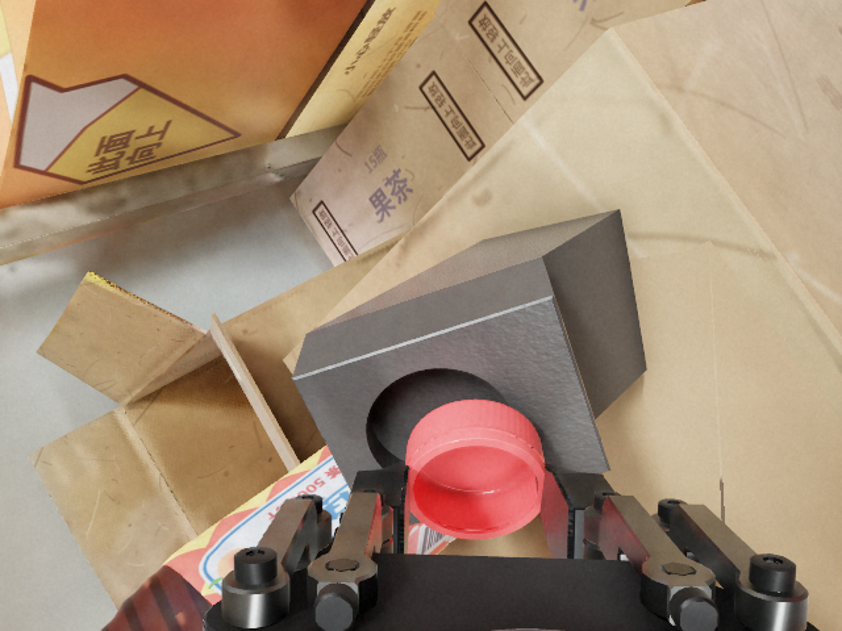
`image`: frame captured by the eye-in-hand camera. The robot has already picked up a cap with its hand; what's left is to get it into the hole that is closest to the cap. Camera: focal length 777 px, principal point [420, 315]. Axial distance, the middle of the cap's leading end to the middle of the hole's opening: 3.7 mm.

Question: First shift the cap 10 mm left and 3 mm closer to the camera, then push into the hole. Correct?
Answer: Not yet. Swing the cap's rear end 7.2 deg closer to the camera, pivoting on its leading end. Then make that move, and push it straight in.
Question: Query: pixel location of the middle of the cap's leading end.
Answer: [473, 446]
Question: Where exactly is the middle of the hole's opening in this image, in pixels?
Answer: [440, 432]
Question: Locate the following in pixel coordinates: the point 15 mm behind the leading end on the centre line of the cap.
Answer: [475, 484]
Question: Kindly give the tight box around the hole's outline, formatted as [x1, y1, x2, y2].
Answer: [366, 368, 514, 490]
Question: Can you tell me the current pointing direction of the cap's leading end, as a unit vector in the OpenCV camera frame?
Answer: [0.02, -0.56, 0.83]
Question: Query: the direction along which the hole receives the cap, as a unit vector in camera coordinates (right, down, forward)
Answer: [0.02, -0.45, 0.89]
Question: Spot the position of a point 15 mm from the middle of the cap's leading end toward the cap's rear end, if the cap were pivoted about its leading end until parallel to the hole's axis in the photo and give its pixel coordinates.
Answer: [475, 479]
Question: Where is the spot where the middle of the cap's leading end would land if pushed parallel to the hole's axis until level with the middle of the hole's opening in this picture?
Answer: [473, 439]
